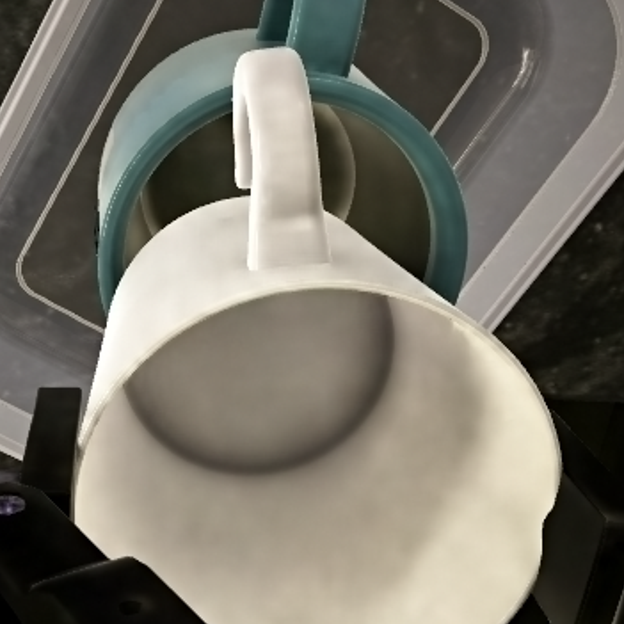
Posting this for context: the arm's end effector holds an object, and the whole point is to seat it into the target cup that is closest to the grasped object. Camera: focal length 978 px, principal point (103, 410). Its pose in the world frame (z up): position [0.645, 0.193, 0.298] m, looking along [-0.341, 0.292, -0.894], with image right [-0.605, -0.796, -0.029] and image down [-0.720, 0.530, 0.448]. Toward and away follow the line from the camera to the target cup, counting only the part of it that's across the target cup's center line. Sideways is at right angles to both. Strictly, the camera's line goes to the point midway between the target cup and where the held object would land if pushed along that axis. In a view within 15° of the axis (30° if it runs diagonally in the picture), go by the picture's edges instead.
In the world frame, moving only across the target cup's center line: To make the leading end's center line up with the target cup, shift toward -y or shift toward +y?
-y
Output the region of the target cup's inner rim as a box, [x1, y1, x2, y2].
[113, 93, 452, 417]
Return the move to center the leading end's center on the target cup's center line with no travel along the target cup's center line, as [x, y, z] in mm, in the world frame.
[8.8, -14.4, 0.0]
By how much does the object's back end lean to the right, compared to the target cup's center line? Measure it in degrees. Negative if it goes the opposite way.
1.3
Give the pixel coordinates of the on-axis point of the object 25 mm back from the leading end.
(264, 380)
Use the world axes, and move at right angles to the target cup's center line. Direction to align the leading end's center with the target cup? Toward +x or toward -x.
+x
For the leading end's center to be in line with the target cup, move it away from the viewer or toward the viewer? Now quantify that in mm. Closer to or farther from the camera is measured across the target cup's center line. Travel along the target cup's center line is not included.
12.3 mm toward
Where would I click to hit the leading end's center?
(251, 340)
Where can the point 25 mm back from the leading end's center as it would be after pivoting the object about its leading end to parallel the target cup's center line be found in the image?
(264, 388)
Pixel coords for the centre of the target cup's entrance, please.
(281, 268)
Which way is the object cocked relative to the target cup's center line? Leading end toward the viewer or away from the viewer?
Away
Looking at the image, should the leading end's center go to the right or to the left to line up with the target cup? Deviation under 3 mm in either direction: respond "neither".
Right
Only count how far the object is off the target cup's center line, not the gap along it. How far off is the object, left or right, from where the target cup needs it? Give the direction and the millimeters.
11.6 mm left
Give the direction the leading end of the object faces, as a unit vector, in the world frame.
[-0.06, 0.04, -1.00]
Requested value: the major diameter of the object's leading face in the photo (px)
293
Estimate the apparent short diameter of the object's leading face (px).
272
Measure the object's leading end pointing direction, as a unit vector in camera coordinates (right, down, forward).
[0.03, -0.38, 0.92]
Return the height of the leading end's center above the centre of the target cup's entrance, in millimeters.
4.3
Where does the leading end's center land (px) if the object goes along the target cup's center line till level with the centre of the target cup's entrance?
(249, 333)
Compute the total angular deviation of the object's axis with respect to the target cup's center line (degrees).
4.1
